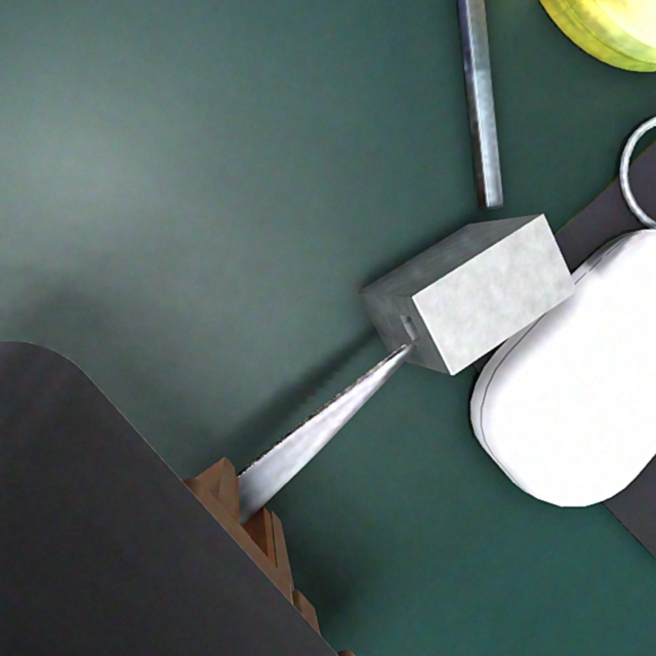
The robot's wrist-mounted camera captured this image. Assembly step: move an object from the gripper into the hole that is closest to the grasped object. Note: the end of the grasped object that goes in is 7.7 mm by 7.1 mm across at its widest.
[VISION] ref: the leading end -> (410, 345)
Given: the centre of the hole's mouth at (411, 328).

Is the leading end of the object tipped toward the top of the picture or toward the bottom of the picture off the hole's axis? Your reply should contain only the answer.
up
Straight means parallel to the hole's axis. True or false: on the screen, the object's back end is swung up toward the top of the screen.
False
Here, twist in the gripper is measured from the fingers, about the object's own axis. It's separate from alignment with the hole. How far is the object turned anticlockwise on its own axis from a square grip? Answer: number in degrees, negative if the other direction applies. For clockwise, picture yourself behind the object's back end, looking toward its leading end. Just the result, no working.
12
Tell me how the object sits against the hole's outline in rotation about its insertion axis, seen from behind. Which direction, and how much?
Counterclockwise, 10 degrees
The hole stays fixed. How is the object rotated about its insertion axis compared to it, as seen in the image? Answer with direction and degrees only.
counterclockwise 10 degrees
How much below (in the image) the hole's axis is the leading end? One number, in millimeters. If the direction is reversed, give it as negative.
3.9
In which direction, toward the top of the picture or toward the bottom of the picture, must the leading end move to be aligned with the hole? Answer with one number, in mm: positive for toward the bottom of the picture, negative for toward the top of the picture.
-3.9
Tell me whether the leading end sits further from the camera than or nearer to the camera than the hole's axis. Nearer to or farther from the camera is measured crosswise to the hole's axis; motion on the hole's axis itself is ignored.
further
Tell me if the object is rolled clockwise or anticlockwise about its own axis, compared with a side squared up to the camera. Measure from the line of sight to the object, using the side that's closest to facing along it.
clockwise
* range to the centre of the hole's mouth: 18.5 cm
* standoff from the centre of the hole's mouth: 1.9 mm
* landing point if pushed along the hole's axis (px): (416, 342)
